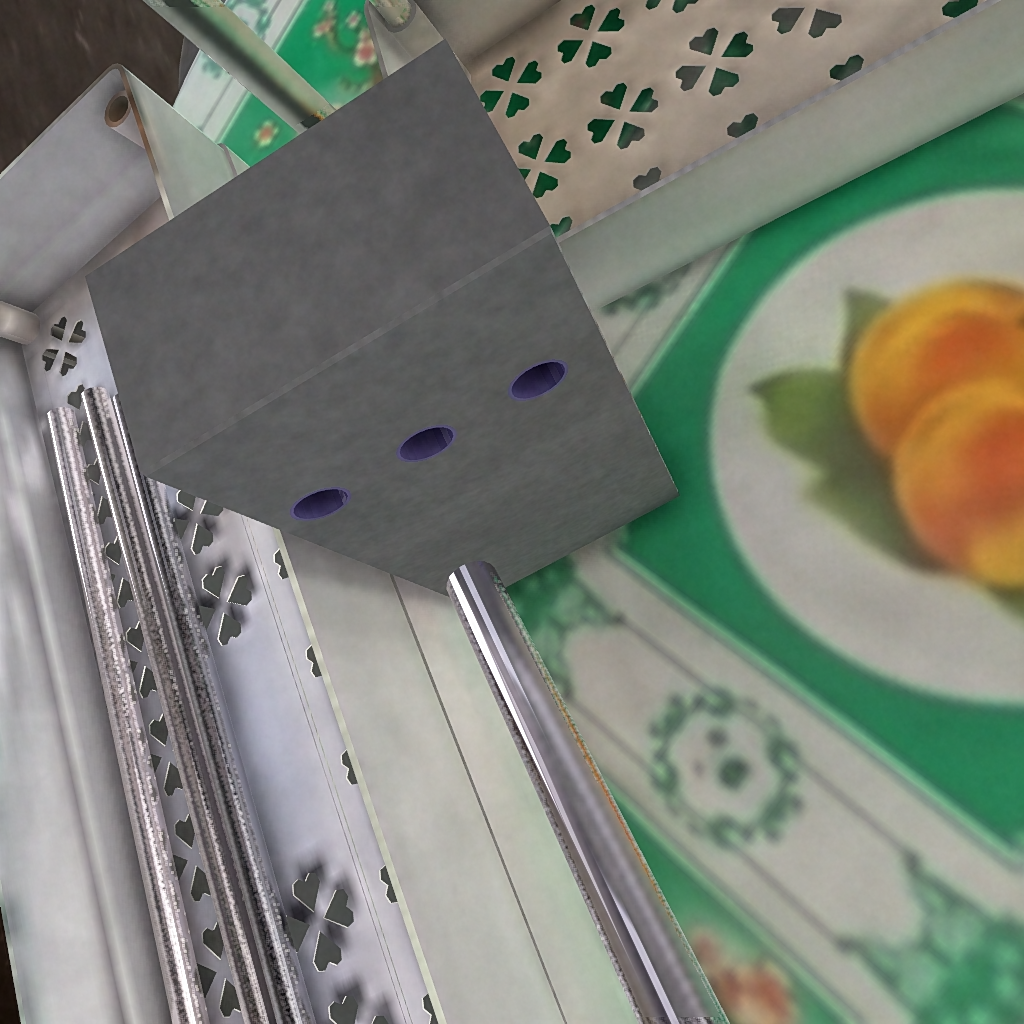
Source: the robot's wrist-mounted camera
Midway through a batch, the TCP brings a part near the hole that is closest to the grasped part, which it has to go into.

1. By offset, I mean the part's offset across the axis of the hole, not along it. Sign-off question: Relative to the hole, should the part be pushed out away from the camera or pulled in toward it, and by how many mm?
Out away from the camera, 3.4 mm
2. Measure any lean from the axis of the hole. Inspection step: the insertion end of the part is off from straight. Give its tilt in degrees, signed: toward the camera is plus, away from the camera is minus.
-25°
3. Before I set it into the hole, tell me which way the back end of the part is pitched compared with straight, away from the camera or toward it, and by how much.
Toward the camera by 25°
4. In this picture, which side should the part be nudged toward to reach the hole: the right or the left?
It should be nudged toward the right.
